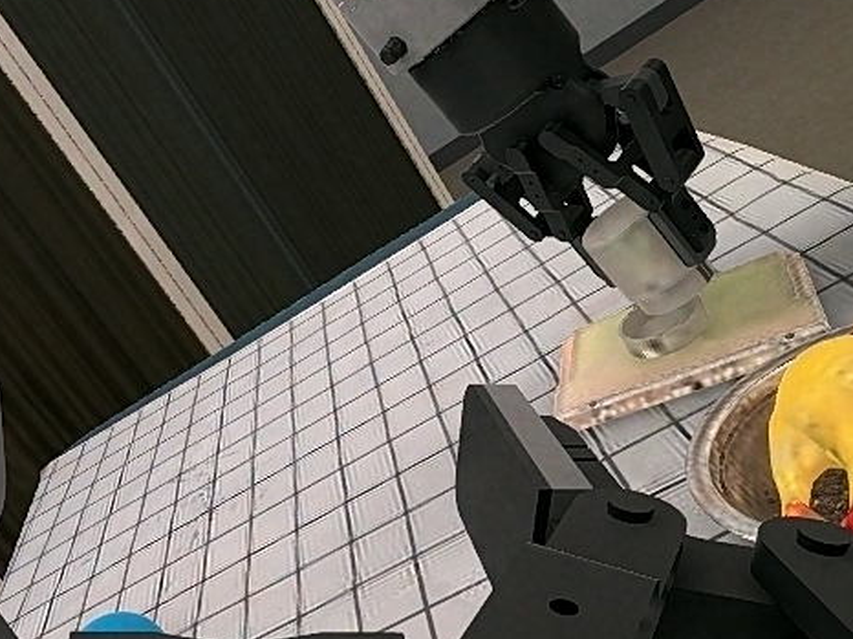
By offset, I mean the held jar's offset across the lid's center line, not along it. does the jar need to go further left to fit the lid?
yes
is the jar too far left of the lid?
no
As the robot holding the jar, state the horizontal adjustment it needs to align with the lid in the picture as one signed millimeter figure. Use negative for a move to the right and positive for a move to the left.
+15.4 mm
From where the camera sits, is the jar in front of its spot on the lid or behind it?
in front
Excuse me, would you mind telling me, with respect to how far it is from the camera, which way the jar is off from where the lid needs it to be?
Too near the camera
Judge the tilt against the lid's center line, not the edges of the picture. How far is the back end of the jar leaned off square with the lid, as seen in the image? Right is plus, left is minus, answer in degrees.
-10°
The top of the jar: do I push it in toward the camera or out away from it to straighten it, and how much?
In toward the camera, 3 degrees
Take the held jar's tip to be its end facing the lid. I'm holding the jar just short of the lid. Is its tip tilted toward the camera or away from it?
Toward the camera.
